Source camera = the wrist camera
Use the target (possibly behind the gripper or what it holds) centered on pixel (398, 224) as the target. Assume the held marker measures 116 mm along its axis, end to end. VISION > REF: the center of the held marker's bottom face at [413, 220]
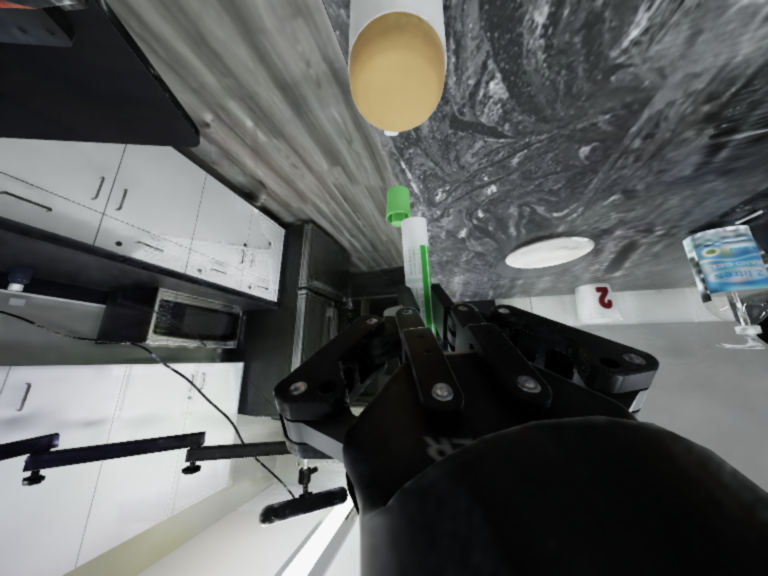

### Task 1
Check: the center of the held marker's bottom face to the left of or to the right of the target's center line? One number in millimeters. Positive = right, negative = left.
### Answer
11
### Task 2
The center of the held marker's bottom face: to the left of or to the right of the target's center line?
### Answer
Right
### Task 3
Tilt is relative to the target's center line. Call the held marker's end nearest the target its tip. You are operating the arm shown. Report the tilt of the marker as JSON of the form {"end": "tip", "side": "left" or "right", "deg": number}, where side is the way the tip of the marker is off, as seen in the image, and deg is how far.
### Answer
{"end": "tip", "side": "left", "deg": 2.9}
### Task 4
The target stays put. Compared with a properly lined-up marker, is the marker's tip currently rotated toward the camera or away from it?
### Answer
The tip is rotated 12.6° toward the camera.
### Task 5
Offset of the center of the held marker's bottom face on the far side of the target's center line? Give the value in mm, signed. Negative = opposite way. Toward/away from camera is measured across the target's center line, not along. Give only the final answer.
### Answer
-13
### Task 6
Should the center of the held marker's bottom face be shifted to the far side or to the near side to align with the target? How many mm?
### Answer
Far side, 13 mm
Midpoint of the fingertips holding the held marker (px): [418, 298]
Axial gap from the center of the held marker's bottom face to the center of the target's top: 5 mm
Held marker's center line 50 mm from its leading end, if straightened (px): [416, 291]
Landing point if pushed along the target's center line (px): [413, 213]
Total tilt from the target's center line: 12.9°
